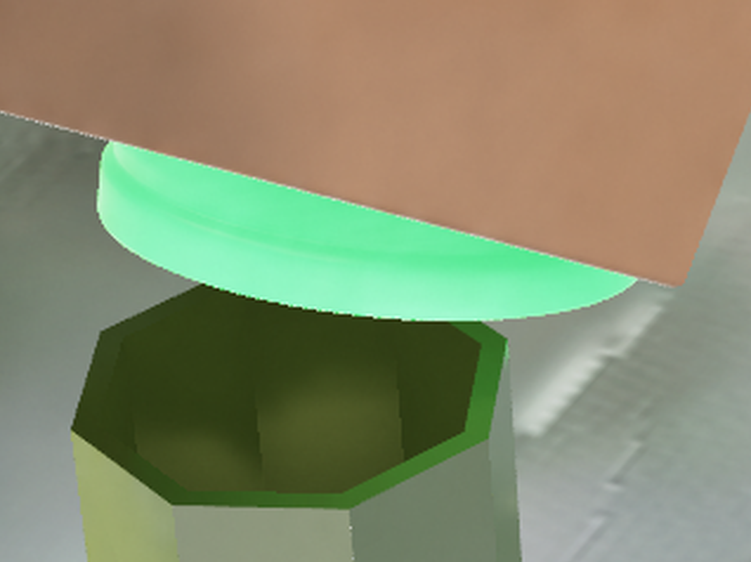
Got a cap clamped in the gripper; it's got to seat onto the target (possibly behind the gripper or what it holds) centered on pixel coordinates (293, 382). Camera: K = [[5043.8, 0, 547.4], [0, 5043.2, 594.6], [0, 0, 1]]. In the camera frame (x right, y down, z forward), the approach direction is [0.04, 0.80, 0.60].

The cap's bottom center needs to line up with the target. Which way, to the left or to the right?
Left

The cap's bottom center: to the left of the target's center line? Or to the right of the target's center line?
Right

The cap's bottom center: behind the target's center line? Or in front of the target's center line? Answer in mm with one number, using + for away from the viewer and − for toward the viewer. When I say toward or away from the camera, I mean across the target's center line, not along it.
2.9

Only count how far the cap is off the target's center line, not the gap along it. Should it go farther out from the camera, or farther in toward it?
Farther in toward the camera, 2.9 mm.

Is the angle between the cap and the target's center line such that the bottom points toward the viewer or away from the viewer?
Toward

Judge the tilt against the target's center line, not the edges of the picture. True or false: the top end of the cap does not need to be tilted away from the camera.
True

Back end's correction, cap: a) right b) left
b

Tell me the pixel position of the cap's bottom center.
(372, 234)

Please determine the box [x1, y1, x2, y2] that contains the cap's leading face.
[96, 153, 643, 323]

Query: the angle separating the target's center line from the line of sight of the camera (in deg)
56 deg

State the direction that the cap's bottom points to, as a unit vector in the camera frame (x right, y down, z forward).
[-0.11, 0.93, 0.35]

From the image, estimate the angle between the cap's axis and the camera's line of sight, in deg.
73 deg

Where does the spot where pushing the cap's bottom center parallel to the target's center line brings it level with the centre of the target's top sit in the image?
(380, 345)

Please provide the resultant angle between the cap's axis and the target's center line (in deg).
18 deg
